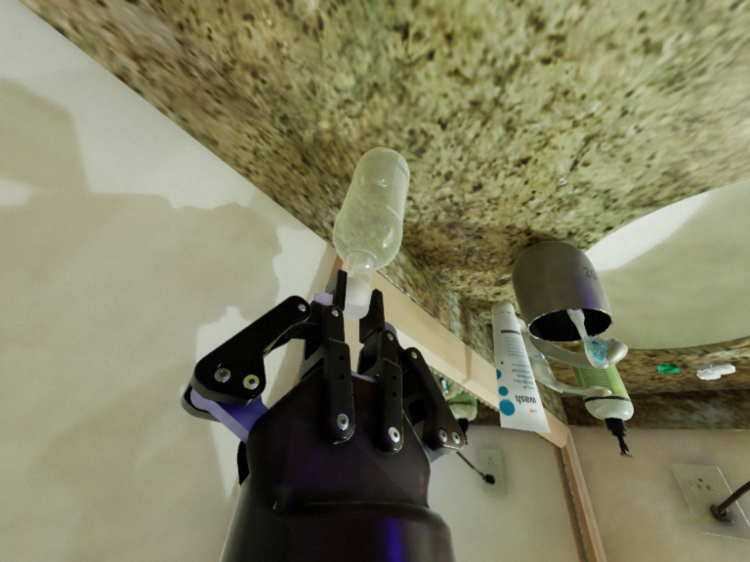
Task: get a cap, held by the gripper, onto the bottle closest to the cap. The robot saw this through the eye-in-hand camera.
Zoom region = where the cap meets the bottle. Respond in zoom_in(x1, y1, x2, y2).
zoom_in(300, 230, 400, 330)
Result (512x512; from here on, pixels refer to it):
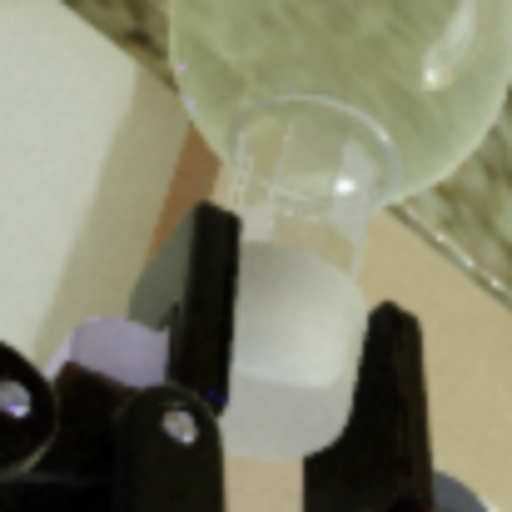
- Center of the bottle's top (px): (290, 249)
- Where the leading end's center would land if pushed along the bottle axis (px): (284, 261)
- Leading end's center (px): (274, 302)
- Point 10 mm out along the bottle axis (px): (277, 303)
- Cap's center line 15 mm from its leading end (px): (254, 388)
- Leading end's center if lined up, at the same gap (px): (280, 290)
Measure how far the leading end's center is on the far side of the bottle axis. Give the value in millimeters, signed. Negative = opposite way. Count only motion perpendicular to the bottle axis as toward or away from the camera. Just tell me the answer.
+3.3
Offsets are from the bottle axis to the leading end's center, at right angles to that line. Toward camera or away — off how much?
3.3 mm away from the camera.
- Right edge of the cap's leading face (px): (366, 323)
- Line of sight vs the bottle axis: 53 deg
